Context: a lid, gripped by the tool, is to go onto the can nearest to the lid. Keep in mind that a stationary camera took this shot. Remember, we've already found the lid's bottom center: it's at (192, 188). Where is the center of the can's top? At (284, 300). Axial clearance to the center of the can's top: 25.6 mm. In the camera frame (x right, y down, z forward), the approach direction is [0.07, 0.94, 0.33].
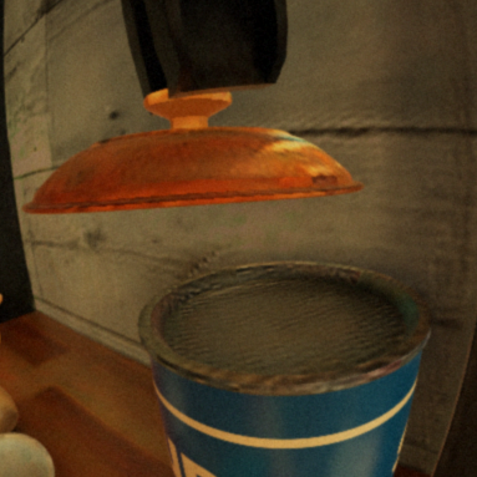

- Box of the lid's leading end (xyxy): [21, 178, 363, 214]
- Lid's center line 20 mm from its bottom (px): (188, 110)
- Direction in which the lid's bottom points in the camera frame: [0.04, 0.95, 0.32]
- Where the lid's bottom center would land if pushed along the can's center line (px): (201, 283)
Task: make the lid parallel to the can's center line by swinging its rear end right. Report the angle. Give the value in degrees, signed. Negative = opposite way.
-1
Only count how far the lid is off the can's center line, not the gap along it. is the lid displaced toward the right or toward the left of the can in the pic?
toward the left
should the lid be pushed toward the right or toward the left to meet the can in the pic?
toward the right
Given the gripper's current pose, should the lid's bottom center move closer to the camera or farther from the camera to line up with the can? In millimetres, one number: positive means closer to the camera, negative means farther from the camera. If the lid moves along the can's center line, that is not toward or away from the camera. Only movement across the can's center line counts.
+15.8
